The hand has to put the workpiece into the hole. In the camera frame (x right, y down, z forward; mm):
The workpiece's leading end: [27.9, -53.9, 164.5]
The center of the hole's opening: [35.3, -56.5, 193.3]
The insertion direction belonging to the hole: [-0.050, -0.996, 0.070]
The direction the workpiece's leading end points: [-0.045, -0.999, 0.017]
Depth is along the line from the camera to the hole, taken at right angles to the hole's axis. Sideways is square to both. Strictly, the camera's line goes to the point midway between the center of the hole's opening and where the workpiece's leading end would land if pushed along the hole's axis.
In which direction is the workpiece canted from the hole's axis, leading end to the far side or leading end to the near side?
near side
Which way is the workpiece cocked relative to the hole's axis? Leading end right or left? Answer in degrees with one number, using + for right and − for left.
+0.9
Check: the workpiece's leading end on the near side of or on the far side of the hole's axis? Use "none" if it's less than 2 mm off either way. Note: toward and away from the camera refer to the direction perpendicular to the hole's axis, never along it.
near side
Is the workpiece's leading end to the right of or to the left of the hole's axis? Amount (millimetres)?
left, 2 mm
